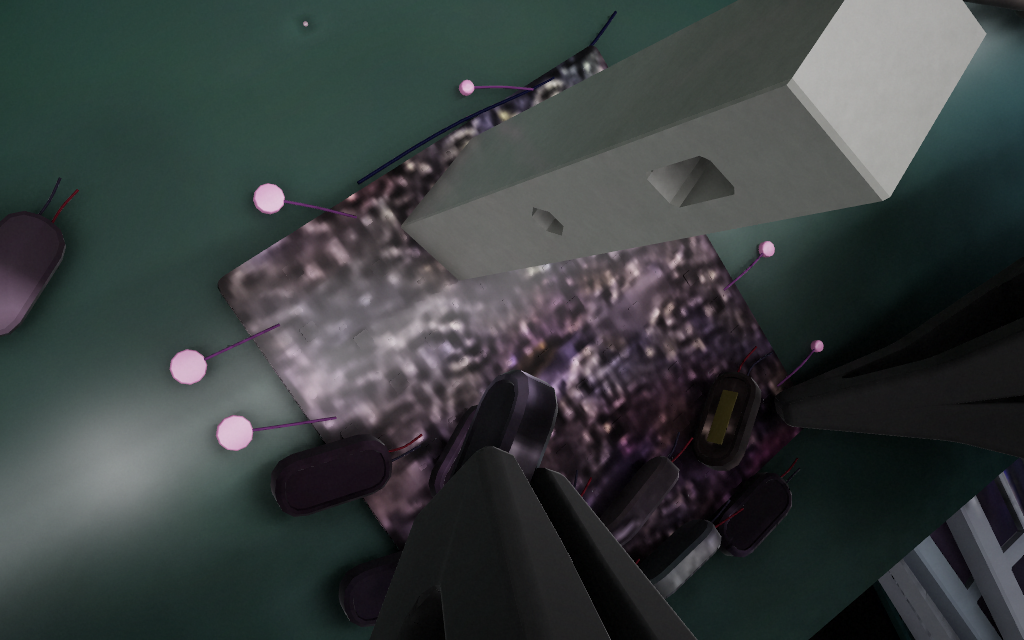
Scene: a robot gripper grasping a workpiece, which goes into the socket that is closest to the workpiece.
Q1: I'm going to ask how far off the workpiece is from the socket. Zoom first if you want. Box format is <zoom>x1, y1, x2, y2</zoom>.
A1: <zoom>410, 140, 870, 600</zoom>
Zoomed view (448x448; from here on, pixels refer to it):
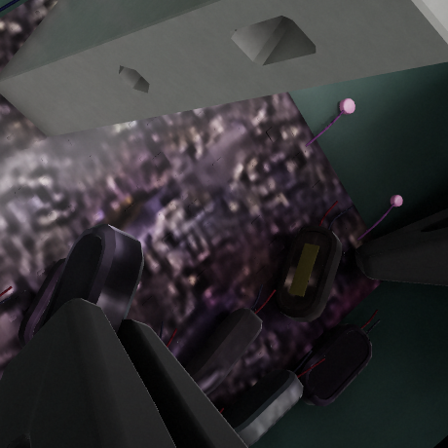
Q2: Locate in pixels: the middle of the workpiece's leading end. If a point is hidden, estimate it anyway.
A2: (117, 229)
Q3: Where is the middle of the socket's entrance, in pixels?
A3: (271, 41)
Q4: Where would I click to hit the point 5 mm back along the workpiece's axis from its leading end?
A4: (101, 271)
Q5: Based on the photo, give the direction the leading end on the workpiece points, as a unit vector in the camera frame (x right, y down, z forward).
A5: [0.36, -0.92, 0.17]
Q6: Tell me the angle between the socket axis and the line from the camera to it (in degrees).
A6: 59°
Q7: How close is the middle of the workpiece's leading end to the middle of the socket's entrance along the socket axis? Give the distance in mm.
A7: 29.5 mm
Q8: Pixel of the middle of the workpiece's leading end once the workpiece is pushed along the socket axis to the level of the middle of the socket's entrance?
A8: (249, 40)
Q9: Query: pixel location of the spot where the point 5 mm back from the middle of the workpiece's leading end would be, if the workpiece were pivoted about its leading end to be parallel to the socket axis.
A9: (92, 265)
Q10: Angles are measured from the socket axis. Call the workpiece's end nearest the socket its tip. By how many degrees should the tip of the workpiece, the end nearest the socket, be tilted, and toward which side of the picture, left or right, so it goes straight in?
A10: 14° to the right
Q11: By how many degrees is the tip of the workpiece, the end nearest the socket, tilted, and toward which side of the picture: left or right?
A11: 14° to the left
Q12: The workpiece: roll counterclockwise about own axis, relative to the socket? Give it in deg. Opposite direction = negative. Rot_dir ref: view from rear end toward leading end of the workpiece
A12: 0
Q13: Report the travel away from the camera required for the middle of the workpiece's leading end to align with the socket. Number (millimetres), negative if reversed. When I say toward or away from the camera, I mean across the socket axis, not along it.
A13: -2.5
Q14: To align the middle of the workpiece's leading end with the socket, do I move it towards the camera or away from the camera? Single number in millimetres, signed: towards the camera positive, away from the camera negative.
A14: 2.5
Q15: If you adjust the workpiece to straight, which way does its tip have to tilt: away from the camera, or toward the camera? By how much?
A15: Away from the camera, 9 degrees
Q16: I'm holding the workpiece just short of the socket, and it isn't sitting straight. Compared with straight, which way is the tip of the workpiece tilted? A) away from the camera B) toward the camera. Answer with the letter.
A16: B
